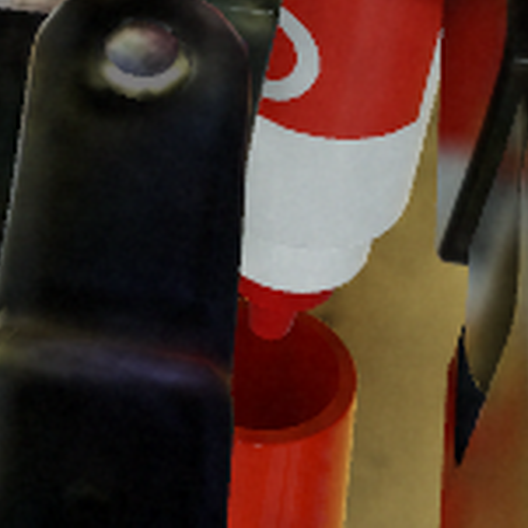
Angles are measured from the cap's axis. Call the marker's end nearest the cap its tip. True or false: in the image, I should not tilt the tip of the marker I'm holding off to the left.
True

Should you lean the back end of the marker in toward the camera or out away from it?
away

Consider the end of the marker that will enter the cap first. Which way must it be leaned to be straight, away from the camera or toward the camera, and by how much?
Toward the camera, 2°

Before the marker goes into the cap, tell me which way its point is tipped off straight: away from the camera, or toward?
Away

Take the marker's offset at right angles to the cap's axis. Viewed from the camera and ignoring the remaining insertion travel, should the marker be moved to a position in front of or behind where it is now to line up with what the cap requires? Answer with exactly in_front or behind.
behind

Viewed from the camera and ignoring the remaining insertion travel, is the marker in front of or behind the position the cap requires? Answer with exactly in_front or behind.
in_front
